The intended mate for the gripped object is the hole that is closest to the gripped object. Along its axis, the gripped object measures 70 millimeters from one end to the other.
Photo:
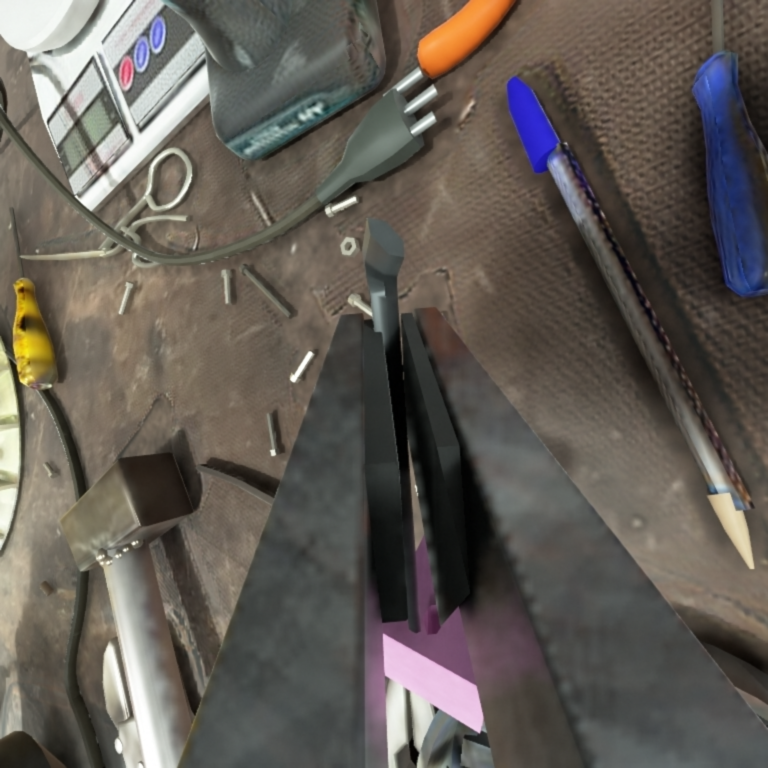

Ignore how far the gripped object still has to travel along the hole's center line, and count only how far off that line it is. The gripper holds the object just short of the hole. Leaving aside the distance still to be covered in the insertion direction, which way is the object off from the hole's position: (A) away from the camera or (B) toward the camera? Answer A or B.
B

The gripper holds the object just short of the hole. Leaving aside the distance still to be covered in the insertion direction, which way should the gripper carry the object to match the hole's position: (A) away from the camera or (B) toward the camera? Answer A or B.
A

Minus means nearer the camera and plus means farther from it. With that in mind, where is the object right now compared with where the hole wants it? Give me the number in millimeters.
-3 mm

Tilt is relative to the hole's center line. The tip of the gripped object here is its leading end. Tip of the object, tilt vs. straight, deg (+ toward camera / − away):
25°

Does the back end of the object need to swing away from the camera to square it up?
No

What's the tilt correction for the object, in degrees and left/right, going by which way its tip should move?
3° left

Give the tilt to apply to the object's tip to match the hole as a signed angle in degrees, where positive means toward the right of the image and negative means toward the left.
-3°

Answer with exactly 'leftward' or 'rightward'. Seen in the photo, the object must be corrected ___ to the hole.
rightward
